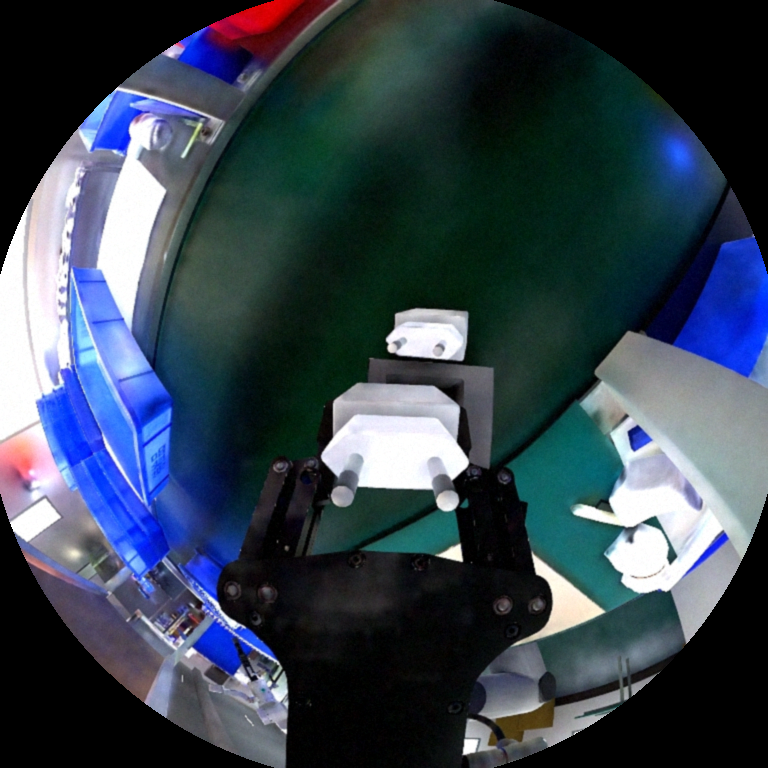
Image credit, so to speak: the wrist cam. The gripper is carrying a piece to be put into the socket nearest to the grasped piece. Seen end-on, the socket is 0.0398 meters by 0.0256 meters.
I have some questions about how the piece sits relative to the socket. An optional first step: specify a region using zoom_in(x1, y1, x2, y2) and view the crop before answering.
zoom_in(220, 290, 550, 620)
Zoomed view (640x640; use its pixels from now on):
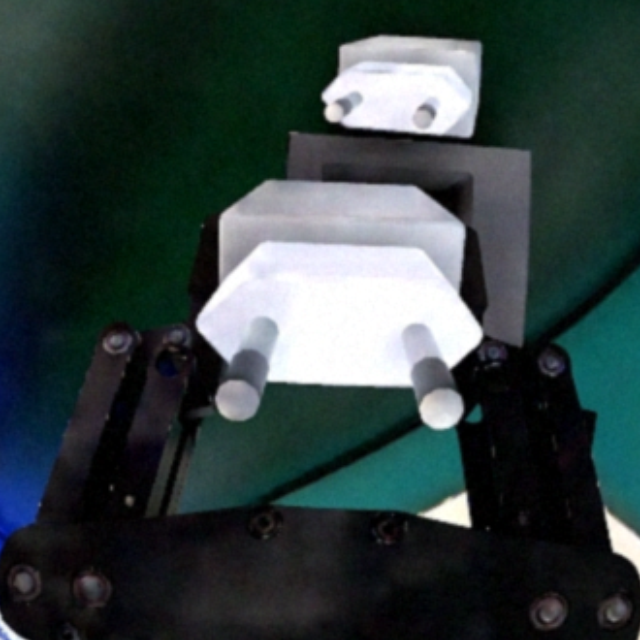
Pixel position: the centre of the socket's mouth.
x=396, y=216
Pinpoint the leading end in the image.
x=339, y=229
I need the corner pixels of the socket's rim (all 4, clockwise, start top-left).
x=322, y=161, x=473, y=172, x=469, y=270, x=314, y=261
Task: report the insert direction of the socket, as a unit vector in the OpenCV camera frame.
[0.03, 0.15, 0.99]
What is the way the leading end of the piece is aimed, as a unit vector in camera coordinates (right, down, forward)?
[0.04, -0.10, 0.99]
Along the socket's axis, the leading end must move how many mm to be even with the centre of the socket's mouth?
Can't tell exactly from nearly end-on: probably 5 to 19 mm. A look from the side would help.
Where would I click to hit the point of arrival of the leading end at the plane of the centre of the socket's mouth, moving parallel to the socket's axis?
x=339, y=231
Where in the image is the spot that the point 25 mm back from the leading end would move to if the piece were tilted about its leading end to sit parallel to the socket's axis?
x=340, y=222
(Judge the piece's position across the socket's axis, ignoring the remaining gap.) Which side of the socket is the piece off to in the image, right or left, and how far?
Left, 15 mm
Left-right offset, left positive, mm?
15 mm
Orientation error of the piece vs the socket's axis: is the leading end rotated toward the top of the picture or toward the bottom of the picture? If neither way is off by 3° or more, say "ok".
up
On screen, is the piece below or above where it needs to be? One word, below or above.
below
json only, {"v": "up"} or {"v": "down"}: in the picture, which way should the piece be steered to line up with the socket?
{"v": "up"}
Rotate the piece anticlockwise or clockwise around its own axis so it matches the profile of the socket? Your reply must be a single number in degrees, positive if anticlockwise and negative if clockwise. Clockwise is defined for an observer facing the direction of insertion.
-1
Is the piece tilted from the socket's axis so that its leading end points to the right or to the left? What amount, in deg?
0°
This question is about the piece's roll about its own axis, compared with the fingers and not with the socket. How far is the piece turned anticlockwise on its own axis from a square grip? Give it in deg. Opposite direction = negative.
0
